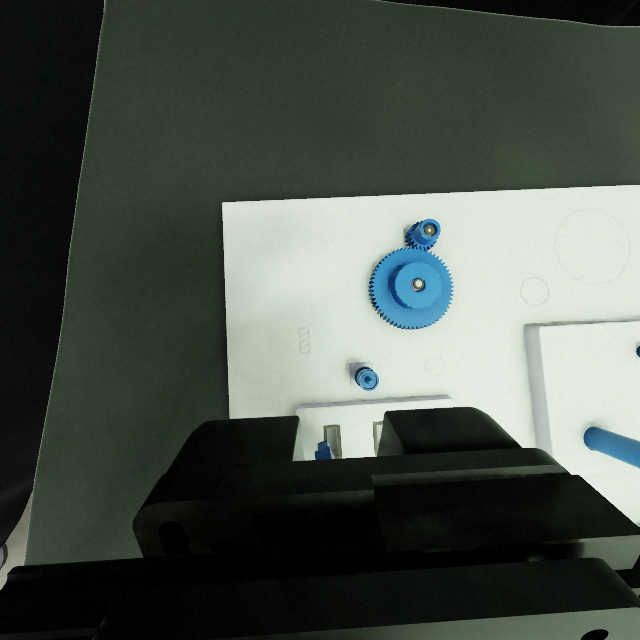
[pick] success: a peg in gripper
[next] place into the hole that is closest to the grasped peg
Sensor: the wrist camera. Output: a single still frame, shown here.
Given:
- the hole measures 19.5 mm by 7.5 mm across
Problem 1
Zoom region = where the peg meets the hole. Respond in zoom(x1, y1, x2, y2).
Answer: zoom(280, 400, 380, 500)
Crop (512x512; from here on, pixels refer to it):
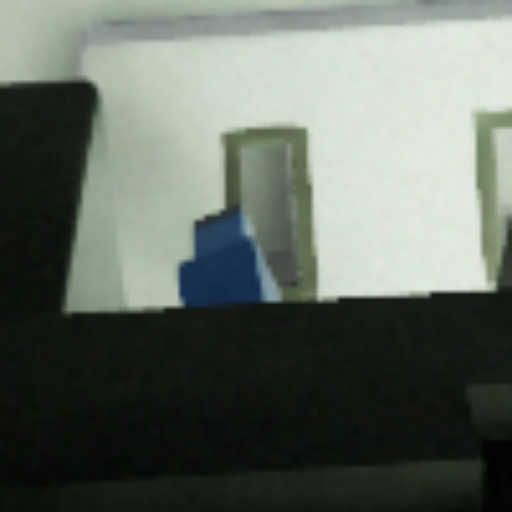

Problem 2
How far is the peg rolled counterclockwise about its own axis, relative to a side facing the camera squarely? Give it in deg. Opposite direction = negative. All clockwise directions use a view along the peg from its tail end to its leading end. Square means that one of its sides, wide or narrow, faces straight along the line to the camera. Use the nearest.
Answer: 18

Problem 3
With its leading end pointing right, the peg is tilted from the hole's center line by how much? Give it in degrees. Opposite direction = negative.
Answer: 2

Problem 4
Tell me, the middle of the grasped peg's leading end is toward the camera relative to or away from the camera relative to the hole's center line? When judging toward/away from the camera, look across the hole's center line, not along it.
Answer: Toward

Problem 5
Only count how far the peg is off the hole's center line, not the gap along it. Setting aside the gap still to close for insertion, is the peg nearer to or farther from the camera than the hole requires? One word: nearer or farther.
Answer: nearer

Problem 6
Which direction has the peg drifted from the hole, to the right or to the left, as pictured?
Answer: It has drifted to the left.

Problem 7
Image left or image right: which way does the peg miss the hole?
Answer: Image left

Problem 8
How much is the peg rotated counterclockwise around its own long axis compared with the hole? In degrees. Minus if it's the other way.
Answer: 19

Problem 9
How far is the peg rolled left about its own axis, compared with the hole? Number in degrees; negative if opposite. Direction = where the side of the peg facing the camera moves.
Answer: 19

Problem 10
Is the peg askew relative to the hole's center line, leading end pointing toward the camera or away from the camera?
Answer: Toward
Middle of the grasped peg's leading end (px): (244, 277)
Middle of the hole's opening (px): (269, 216)
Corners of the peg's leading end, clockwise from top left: (191, 221), (241, 202), (295, 332), (246, 351)
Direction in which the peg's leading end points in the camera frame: [-0.02, -0.09, 1.00]
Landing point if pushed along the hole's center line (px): (236, 208)
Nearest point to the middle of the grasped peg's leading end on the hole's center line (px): (281, 286)
